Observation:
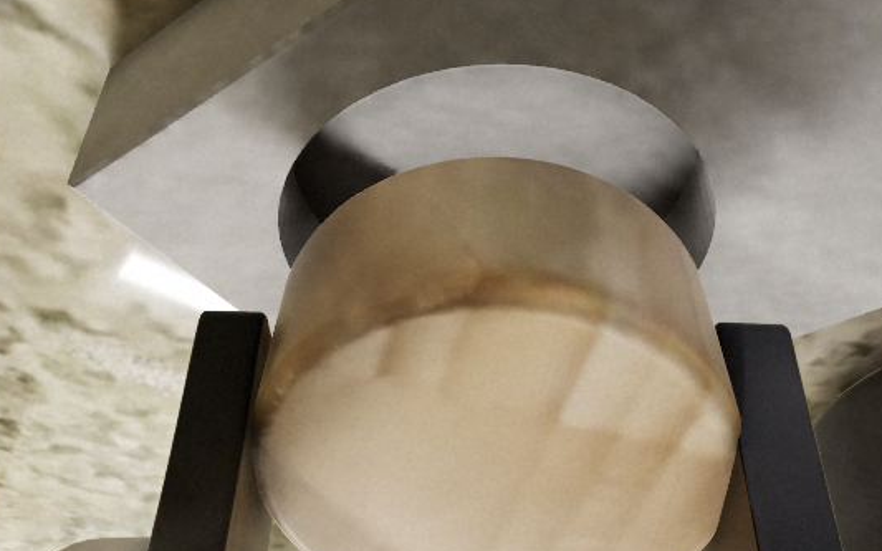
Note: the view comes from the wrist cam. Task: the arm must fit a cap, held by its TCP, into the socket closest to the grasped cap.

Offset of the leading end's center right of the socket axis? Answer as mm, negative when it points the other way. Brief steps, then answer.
Leading end at (489, 334), socket at (492, 238)
Gap along the axis ≈ 13.1 mm
Pushed straight in, it lands at (487, 252)
Its miss has a component of 4.8 px left
Scale that way ≈ 7.99 px/mm
Offset = 4.8 / 7.99 = 0.6 mm
Answer: -0.6
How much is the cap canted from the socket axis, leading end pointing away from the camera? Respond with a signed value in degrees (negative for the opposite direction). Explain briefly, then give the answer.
If it were straight, the cap would be seen about 52° from end-on
It's seen about 41° from end-on
Its tail end leans 52 - 41 = 11° toward the camera, so its leading end points away from the camera
Answer: 11
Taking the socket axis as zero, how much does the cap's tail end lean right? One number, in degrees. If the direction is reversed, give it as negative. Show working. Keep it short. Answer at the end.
Leading end at (489, 334)
20 mm back along its center line: (490, 461)
If it were straight, that would be at (492, 485)
The difference has a component of 1.9 px left
At about 9.7 px/mm, that's 1.9 / 9.7 = 0.2 mm
Its tail end leans asin(0.2 / 20) = 1° that way, so its leading end points right
Answer: -1
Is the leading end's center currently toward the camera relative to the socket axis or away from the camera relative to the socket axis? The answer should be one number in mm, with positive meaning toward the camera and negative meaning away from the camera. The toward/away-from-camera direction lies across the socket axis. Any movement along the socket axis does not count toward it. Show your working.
Leading end at (489, 334), socket at (492, 238)
Gap along the axis ≈ 13.1 mm
Pushed straight in, it lands at (487, 252)
Its miss has a component of 13.3 px away from the camera
Scale that way ≈ 5.38 px/mm
Offset = 13.3 / 5.38 = 2.5 mm
Answer: -2.5
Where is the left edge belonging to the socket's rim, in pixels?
(280, 244)
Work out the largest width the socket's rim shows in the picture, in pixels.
436 px
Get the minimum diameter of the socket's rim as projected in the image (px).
300 px
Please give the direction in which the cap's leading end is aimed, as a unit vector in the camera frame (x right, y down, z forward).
[0.08, -0.60, 0.80]
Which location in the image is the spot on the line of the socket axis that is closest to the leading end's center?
(494, 321)
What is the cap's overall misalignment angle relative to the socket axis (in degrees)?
12°
